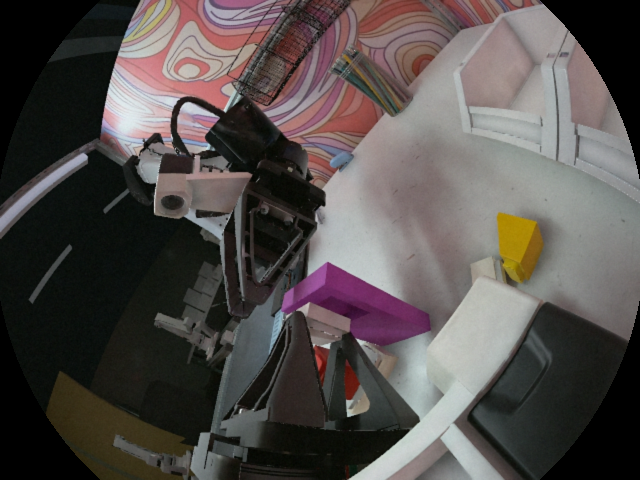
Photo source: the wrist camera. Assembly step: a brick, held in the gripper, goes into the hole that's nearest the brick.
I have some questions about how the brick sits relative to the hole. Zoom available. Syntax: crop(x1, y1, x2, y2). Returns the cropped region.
crop(270, 210, 460, 400)
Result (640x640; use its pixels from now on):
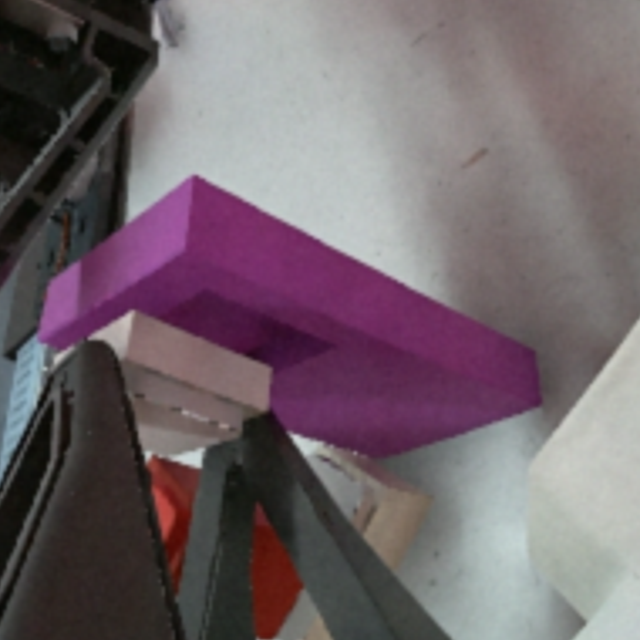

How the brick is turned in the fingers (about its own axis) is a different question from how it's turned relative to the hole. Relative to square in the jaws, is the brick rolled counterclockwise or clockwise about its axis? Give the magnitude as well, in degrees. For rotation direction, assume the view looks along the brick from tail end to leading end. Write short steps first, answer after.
Across its leading end, its midline runs from (90, 334) to (222, 387)
Square in the fingers, that would run from (90, 335) to (223, 387)
So it's rolled about 1° clockwise
Final answer: 1° clockwise

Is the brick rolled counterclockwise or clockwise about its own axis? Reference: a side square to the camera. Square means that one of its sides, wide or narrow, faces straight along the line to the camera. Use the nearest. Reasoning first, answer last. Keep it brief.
Across its leading end, its midline runs from (90, 334) to (222, 387)
Square to the camera, that would run from (81, 349) to (238, 374)
So it's rolled about 30° clockwise
Final answer: Clockwise

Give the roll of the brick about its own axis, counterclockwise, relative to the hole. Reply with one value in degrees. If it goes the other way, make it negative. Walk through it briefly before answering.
Across its leading end, its midline runs from (90, 334) to (222, 387)
Matched to the hole, that would run from (91, 334) to (221, 387)
So it's rolled about 1° counterclockwise
Final answer: 1

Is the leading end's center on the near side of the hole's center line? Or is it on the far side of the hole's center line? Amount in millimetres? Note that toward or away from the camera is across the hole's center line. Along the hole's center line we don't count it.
0.9 mm to the far side

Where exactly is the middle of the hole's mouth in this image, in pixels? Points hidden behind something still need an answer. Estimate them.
(221, 346)

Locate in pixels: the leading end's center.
(159, 362)

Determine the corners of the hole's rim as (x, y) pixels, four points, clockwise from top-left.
(109, 343), (206, 289), (339, 346), (233, 390)

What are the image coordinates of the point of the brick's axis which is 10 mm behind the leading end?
(151, 408)

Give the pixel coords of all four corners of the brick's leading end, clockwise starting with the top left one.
(54, 355), (134, 309), (272, 367), (179, 404)

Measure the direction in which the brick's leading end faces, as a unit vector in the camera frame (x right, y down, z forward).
[0.14, -0.71, 0.69]

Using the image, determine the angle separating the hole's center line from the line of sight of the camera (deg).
65

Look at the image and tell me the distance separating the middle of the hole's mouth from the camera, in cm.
15.4 cm

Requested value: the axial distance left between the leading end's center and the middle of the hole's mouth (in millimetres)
4.7

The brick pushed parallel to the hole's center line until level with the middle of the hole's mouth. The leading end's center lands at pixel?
(162, 342)

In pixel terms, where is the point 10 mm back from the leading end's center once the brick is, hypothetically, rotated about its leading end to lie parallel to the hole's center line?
(153, 408)
